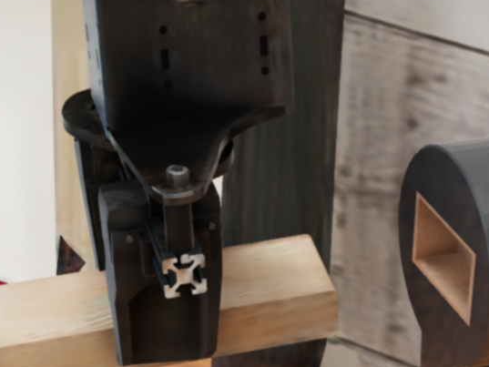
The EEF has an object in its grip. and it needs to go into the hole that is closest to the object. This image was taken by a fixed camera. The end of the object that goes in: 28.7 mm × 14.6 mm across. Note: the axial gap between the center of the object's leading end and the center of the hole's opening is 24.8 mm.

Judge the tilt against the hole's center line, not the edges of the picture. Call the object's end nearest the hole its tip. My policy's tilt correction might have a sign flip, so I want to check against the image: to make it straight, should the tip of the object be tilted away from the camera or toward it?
The tip should be tilted away from the camera.

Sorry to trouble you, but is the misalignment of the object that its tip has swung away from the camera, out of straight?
No

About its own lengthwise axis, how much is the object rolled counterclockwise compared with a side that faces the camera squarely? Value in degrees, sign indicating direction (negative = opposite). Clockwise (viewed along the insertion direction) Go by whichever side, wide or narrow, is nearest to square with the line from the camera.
-34

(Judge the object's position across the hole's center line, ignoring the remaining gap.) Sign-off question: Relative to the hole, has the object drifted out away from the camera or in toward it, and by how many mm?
Out away from the camera, 22.4 mm

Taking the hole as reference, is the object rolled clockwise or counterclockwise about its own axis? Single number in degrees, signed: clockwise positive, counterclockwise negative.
2

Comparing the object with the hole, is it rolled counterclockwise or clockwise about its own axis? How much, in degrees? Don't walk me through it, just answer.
2 degrees clockwise

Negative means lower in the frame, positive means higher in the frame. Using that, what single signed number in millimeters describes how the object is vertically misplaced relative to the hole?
-2.0 mm

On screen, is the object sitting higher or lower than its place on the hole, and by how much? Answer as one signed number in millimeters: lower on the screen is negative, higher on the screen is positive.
-2.0 mm

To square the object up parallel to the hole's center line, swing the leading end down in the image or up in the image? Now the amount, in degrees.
1 degree down
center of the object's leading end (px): (325, 283)
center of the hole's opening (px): (442, 257)
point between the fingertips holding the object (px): (159, 324)
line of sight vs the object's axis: 79 degrees
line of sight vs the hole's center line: 67 degrees
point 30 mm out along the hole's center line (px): (334, 274)
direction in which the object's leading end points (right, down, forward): [0.97, -0.17, 0.19]
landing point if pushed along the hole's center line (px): (411, 270)
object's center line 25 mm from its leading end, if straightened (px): (235, 297)
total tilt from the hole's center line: 9 degrees
